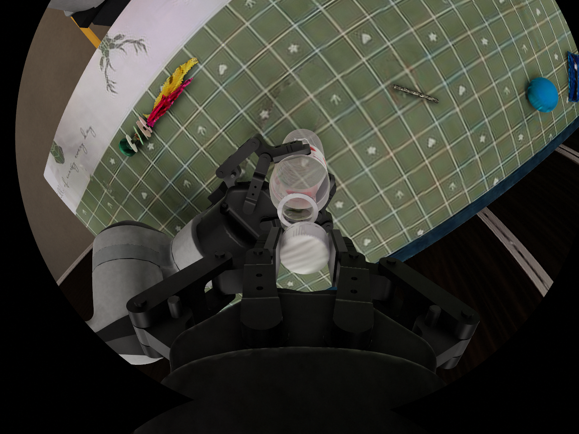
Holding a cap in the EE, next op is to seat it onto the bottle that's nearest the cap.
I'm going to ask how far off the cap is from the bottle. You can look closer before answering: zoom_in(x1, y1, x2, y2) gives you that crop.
zoom_in(260, 170, 370, 280)
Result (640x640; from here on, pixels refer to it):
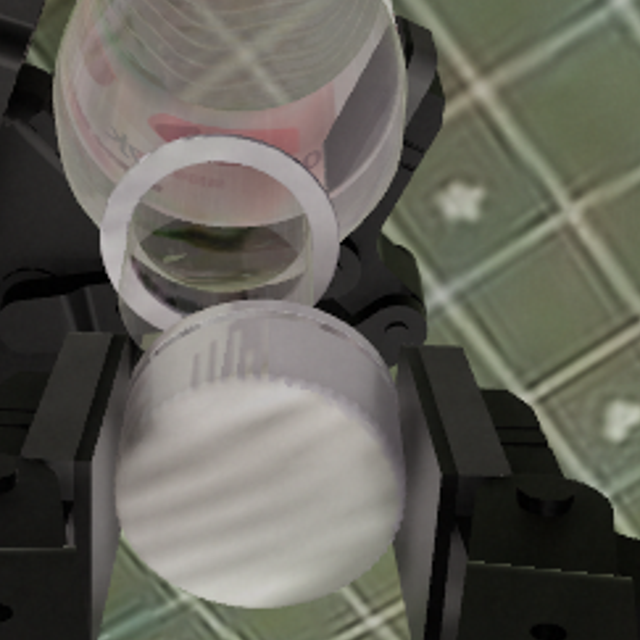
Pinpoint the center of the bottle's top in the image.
[219, 245]
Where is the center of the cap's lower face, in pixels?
[261, 417]
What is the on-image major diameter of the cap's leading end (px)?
275 px
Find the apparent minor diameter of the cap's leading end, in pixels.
225 px
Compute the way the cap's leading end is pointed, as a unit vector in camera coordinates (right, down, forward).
[0.07, -0.49, 0.87]
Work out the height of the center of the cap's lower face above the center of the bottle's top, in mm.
42.5 mm
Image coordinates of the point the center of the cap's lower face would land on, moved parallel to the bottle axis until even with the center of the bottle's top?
[265, 235]
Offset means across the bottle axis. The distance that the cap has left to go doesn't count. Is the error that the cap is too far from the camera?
No
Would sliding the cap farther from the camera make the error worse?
No
